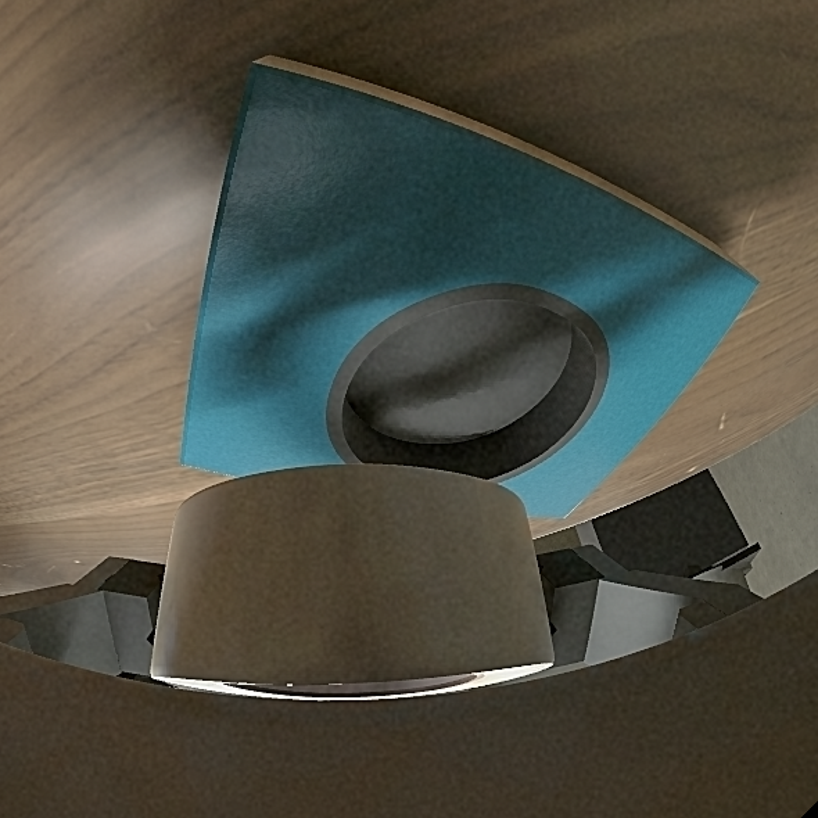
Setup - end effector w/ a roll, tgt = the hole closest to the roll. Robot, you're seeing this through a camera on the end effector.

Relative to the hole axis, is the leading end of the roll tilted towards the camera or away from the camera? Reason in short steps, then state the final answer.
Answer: If it were straight, the roll would be seen about 63° from end-on
It's seen about 70° from end-on
Its rear end leans 70 - 63 = 7° away from the camera, so its leading end points towards the camera
Answer: towards
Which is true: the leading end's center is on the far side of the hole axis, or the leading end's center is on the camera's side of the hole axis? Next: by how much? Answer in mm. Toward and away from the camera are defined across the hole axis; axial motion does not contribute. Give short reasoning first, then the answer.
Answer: Leading end at (350, 547), hole at (474, 411)
Gap along the axis ≈ 38.8 mm
Pushed straight in, it lands at (345, 406)
Its miss has a component of 28.4 px towards the camera
Scale that way ≈ 2.7 px/mm
Offset = 28.4 / 2.7 = 10.5 mm
Answer: camera's side, 10.5 mm
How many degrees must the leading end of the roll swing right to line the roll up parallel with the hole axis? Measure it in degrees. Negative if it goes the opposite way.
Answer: -1
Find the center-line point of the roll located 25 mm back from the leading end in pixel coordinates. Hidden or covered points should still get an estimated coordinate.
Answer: (353, 673)
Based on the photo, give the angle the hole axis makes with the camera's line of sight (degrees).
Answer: 49°
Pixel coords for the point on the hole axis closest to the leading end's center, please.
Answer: (510, 542)
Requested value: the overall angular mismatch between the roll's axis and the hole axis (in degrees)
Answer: 7°
